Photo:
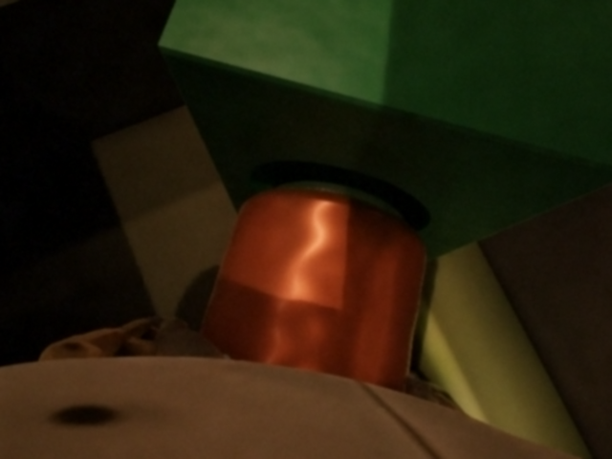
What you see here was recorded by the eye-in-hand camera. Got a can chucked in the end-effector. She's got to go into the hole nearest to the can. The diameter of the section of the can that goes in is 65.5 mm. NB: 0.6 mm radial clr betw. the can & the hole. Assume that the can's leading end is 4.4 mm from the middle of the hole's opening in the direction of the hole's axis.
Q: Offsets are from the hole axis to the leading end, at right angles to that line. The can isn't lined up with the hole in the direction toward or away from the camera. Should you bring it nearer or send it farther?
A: Farther
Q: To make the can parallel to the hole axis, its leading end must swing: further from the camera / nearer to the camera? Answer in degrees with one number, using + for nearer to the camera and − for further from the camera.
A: 5
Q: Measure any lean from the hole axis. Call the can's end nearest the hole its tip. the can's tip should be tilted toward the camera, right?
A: yes
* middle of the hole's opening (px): [336, 203]
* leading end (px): [336, 213]
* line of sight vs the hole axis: 72°
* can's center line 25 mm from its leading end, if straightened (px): [318, 281]
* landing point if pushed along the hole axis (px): [339, 201]
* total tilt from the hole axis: 5°
